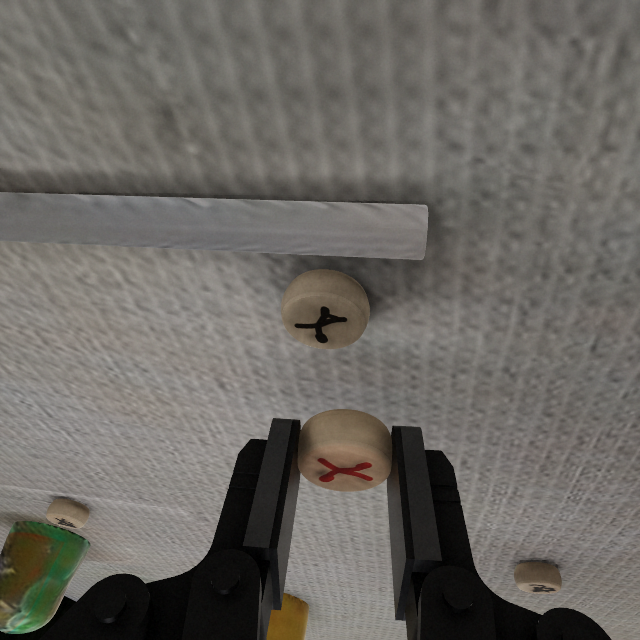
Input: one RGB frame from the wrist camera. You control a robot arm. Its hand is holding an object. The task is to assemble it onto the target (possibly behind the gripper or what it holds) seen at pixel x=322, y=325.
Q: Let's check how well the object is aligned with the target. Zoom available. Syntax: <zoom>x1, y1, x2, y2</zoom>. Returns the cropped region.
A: <zoom>230, 230, 490, 490</zoom>
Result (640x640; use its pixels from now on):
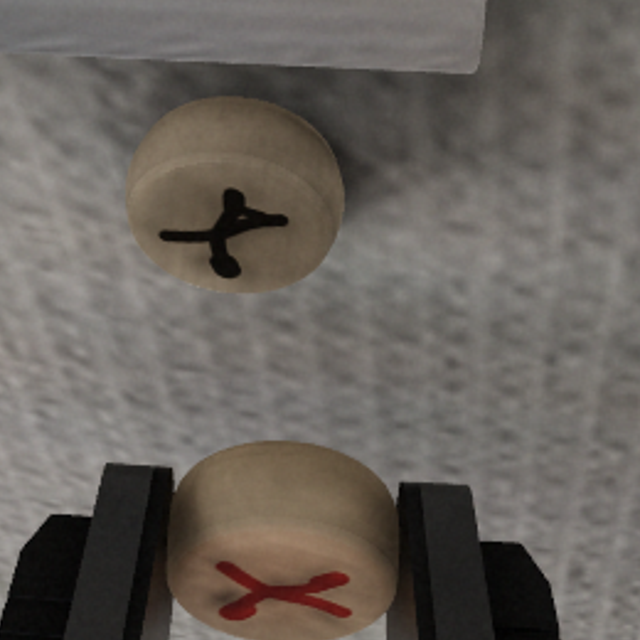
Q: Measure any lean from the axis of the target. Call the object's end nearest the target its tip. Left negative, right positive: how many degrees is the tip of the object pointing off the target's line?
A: -3°
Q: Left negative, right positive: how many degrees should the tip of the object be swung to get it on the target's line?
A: 3°
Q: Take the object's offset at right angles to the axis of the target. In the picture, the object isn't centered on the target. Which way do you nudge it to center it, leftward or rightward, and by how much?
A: Leftward, 10 mm
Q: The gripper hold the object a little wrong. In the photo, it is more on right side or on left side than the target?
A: Right side
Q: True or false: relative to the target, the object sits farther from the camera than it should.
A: True
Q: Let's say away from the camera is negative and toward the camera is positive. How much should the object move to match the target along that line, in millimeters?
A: +14 mm
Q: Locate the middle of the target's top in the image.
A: (227, 234)
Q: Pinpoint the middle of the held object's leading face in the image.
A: (284, 499)
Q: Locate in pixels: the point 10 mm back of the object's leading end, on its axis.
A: (280, 583)
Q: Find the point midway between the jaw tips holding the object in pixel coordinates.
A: (280, 584)
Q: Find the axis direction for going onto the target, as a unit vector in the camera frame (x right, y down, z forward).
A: [0.14, -0.74, 0.66]
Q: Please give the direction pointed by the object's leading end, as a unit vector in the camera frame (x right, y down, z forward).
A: [0.07, -0.69, 0.72]
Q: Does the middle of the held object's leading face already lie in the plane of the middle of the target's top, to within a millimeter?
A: No
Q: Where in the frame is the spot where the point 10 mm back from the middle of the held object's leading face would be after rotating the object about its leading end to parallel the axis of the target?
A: (274, 586)
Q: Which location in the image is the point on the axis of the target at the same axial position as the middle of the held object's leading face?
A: (194, 416)
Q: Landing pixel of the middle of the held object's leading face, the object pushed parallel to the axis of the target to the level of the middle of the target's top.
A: (305, 320)
